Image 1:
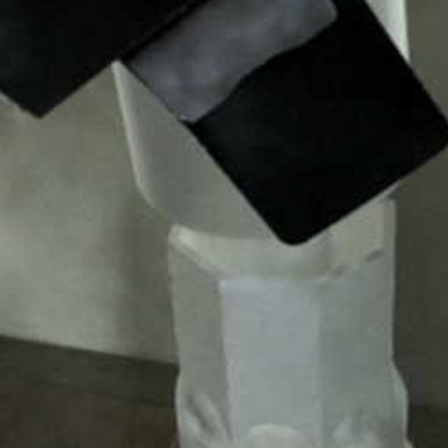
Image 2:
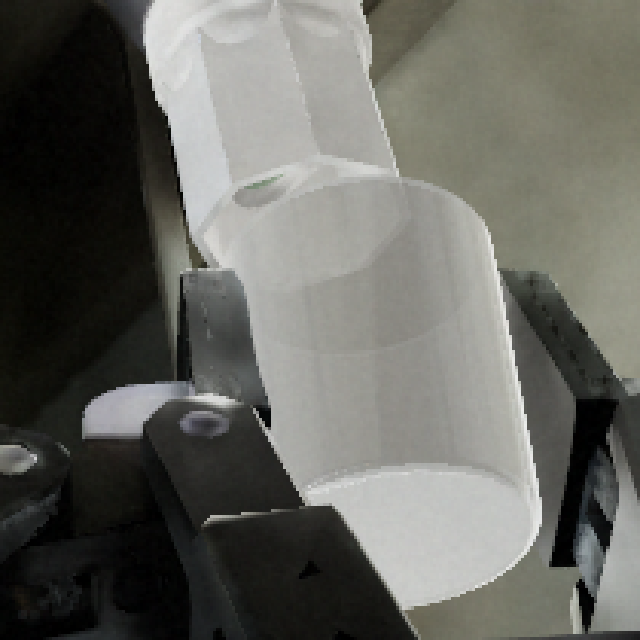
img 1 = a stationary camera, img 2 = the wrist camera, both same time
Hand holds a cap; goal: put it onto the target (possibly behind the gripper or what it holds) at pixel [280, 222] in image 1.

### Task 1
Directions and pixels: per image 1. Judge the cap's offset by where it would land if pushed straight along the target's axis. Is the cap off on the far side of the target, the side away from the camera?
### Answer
Yes
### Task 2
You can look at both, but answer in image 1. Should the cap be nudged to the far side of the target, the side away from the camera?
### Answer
No
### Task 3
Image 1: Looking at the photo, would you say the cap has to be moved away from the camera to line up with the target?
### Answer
No
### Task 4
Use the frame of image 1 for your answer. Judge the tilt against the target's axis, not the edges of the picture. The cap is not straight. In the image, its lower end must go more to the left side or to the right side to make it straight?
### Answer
left
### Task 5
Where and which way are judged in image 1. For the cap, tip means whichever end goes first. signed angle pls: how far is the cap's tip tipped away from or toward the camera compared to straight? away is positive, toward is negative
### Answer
+8°
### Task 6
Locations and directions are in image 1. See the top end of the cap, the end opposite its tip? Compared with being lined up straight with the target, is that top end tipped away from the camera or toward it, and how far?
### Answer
Toward the camera, 8 degrees.
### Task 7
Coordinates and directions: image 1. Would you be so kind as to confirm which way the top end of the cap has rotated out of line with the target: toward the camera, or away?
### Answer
Toward
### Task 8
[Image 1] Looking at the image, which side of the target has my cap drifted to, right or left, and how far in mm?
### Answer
Left, 1.1 mm
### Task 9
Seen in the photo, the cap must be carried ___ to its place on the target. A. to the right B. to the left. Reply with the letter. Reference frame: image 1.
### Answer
A
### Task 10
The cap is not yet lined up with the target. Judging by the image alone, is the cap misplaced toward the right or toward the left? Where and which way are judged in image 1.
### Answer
Toward the left
